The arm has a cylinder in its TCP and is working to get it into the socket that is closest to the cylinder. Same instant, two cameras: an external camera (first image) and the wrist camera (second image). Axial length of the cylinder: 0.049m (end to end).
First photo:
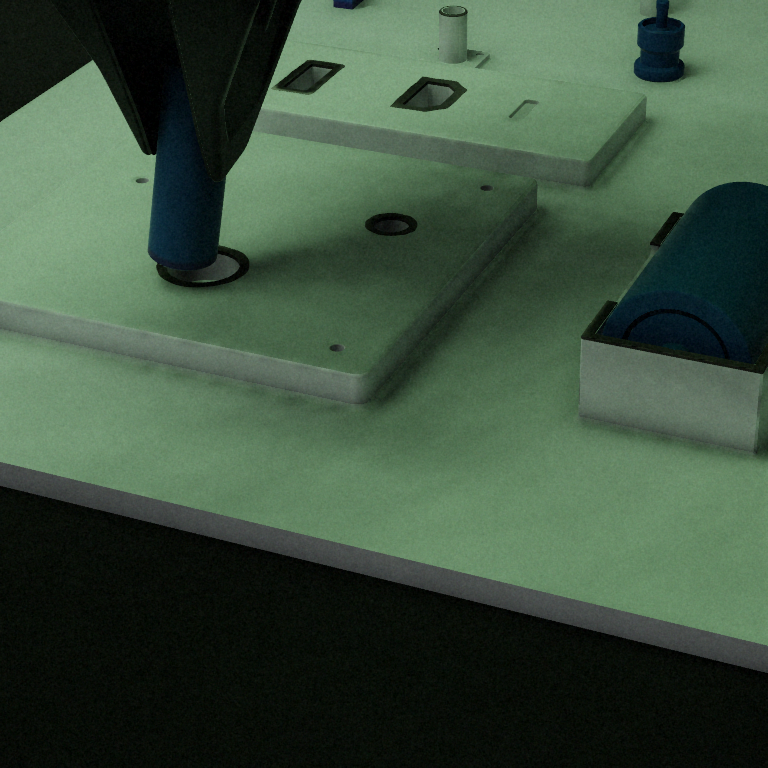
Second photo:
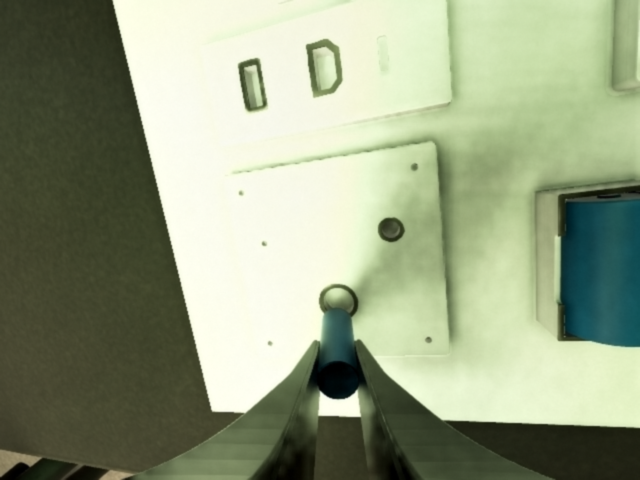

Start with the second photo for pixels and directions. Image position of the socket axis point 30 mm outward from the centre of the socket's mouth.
(329, 330)
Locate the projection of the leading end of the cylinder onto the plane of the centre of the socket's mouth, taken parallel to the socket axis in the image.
(338, 315)
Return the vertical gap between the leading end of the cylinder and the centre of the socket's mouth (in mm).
6.4
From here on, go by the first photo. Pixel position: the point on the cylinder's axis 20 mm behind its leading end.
(190, 177)
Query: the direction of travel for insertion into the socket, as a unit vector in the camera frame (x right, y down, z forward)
[0.01, 0.87, 0.50]
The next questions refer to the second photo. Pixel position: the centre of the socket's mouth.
(338, 302)
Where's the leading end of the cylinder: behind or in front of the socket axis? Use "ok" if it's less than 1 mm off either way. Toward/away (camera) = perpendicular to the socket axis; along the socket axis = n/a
behind
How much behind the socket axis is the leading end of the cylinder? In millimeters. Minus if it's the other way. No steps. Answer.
7.5
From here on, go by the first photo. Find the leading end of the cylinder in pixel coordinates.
(182, 254)
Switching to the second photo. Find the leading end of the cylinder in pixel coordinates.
(336, 321)
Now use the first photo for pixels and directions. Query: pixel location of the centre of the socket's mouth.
(203, 265)
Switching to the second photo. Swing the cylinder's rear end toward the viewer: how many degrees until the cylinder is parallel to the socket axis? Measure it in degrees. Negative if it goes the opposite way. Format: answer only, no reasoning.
-4
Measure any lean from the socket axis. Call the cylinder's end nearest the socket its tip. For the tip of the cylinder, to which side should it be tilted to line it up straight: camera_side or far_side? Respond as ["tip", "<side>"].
["tip", "camera_side"]
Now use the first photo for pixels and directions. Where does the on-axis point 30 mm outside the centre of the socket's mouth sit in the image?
(196, 147)
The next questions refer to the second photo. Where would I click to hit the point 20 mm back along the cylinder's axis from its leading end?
(337, 340)
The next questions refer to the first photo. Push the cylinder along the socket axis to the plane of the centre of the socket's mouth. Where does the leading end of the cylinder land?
(183, 279)
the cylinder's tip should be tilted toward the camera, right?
yes
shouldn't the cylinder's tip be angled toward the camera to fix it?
yes
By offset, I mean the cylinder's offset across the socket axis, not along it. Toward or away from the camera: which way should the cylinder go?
Away from the camera
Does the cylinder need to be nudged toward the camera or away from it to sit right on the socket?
Away from it
